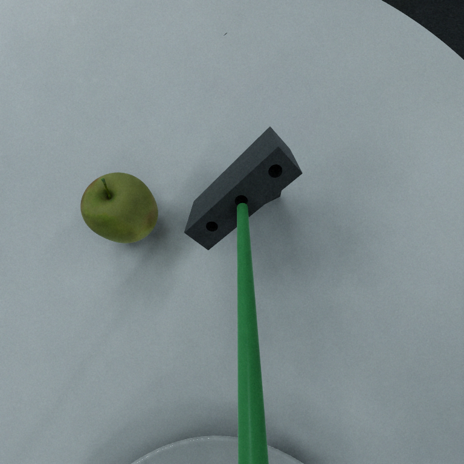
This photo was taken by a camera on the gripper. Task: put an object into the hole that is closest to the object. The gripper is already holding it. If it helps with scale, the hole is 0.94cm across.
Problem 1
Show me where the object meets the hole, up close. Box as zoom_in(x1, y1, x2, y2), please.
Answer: zoom_in(190, 150, 290, 250)
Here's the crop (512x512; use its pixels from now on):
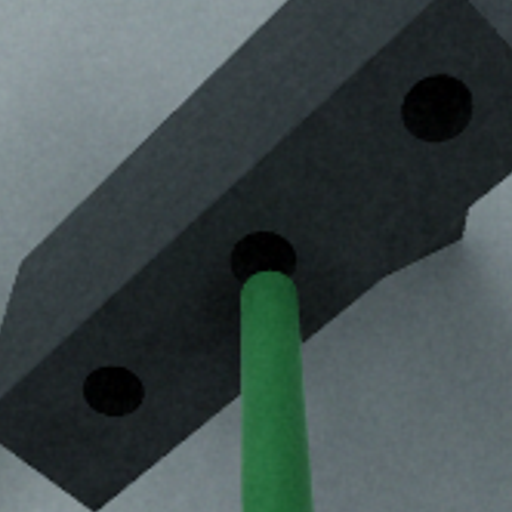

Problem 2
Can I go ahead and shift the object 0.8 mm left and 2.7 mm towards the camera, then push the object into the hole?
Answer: No. Tilt the object's rear end 2° away from the camera, pivoting on its leading end. Then make that move, and slide it straight in.
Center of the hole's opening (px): [263, 261]
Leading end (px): [268, 296]
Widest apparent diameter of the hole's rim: 66 px
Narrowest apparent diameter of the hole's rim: 58 px
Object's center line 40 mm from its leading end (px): [276, 461]
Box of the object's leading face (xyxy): [240, 270, 297, 320]
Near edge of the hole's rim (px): [262, 231]
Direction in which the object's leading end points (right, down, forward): [0.01, -0.55, 0.83]
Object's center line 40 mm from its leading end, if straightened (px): [271, 472]
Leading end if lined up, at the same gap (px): [263, 279]
